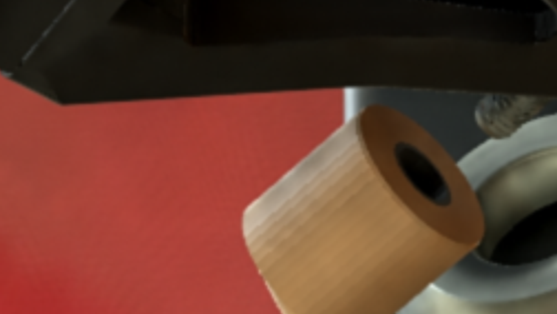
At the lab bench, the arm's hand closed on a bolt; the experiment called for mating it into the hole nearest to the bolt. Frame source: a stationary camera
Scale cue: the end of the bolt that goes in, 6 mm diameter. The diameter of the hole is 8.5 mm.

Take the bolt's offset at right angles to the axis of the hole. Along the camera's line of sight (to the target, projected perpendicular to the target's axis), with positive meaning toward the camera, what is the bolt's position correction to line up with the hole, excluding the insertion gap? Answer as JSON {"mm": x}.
{"mm": 7.7}
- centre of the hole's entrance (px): [422, 174]
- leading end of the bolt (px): [488, 124]
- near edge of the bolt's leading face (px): [480, 131]
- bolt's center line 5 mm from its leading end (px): [515, 101]
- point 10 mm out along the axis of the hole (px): [478, 126]
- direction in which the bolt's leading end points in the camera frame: [-0.67, 0.59, 0.46]
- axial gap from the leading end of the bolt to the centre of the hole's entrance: 8.3 mm
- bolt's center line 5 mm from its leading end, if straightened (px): [516, 100]
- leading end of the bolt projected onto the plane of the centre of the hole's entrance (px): [443, 163]
